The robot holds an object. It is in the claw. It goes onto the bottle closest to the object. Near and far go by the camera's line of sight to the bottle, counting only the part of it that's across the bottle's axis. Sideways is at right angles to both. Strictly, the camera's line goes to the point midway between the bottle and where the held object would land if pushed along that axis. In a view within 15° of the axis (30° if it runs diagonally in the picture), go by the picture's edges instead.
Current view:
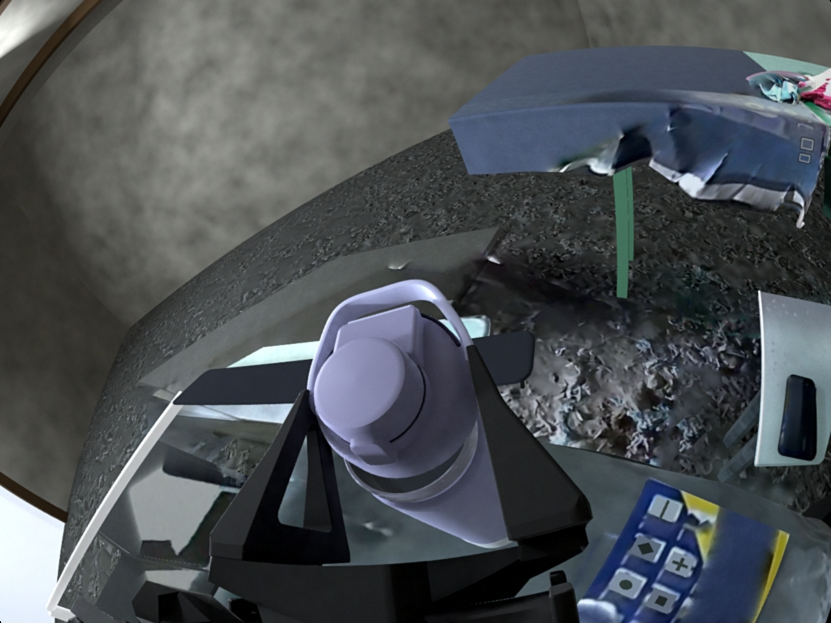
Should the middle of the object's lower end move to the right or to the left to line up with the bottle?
left
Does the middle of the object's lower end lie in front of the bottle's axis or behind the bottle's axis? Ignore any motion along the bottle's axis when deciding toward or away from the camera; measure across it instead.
behind
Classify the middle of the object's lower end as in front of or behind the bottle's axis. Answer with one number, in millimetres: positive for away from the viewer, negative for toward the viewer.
5.7
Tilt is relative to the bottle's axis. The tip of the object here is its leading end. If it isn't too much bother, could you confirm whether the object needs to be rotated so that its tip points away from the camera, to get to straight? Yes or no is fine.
No
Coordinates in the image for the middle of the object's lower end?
(404, 402)
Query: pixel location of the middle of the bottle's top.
(402, 428)
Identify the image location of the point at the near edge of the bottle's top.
(447, 476)
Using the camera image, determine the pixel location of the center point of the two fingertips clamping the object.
(386, 376)
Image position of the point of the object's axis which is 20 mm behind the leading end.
(385, 382)
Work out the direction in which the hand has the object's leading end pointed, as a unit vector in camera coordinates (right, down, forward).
[0.35, 0.59, 0.73]
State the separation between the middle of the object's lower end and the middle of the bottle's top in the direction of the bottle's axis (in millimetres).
6.0
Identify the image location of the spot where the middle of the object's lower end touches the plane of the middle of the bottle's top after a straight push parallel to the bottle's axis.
(409, 408)
